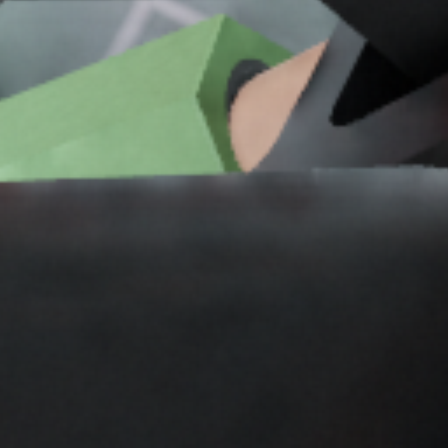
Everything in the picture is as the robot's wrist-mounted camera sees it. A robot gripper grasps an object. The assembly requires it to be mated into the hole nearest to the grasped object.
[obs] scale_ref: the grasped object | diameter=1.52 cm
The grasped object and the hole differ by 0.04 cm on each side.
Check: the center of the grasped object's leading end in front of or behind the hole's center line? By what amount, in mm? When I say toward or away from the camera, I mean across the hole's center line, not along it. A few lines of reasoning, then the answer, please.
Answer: Leading end at [267, 145], hole at [270, 130]
Gap along the axis ≈ 4.6 mm
Pushed straight in, it lands at [234, 157]
Its miss has a component of 42.4 px toward the viewer
Scale that way ≈ 4.22 px/mm
Offset = 42.4 / 4.22 = 10.0 mm
Final answer: in front, 10.0 mm
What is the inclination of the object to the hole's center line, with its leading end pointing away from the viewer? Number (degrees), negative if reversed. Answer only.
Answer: 13
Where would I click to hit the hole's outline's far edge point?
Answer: [299, 120]
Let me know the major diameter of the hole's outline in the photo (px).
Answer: 131 px
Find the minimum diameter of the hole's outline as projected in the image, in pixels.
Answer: 64 px
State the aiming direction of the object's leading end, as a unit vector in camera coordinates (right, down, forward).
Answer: [-0.73, 0.38, 0.56]
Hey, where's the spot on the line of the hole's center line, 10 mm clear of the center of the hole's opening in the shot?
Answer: [339, 106]
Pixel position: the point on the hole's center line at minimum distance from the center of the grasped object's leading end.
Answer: [301, 119]
